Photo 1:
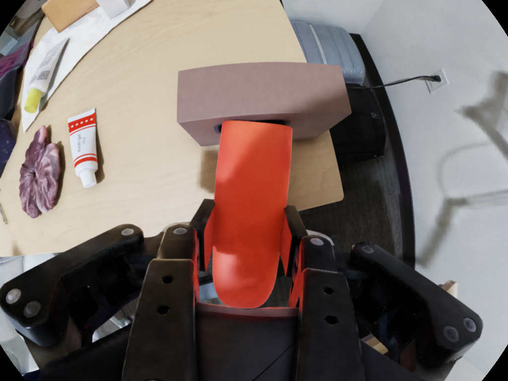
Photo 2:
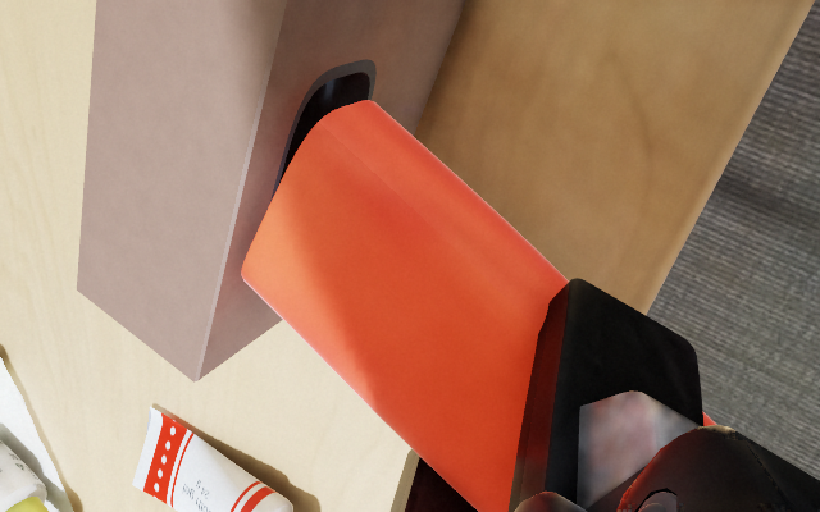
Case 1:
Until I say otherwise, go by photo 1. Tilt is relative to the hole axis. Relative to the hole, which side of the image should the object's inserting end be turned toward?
Left

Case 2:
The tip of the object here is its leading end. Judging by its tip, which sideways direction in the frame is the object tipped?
Right

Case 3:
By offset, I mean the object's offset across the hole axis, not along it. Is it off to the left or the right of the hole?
right

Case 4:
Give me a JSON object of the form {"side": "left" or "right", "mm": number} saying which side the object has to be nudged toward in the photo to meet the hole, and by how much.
{"side": "left", "mm": 3}

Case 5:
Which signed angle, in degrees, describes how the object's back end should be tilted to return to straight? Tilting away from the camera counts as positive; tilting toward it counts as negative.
+3°

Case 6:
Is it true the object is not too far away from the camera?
Yes
